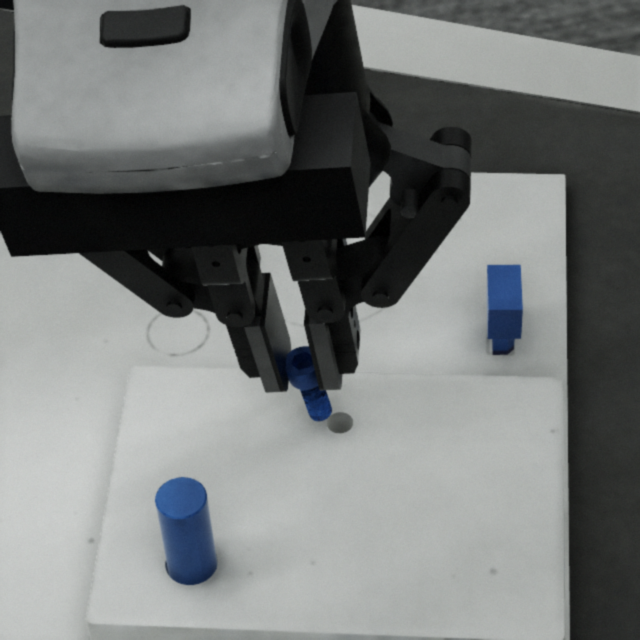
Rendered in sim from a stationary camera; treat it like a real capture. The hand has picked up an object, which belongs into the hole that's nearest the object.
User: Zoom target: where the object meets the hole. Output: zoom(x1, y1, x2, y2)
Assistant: zoom(260, 340, 380, 460)
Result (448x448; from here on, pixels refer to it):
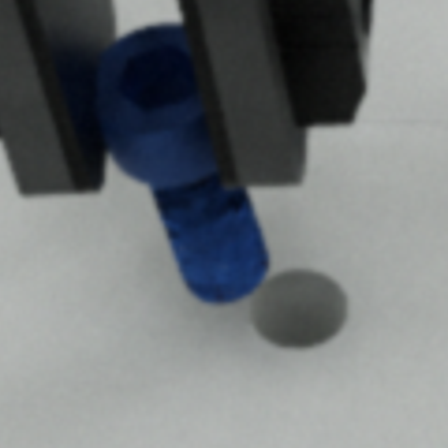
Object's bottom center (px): (226, 268)
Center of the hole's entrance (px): (298, 308)
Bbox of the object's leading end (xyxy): [182, 232, 270, 304]
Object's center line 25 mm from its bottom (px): (166, 97)
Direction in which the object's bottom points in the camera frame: [0.21, 0.64, 0.74]
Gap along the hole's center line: 4.7 mm
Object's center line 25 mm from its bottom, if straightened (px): (213, 92)
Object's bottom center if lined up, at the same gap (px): (296, 276)
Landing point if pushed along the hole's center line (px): (228, 299)
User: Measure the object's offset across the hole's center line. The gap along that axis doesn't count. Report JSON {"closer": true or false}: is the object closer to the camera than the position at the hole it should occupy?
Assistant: {"closer": false}
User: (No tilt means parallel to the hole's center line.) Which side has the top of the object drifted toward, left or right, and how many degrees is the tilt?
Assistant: Left, 10°
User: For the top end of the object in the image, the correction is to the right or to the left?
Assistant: right
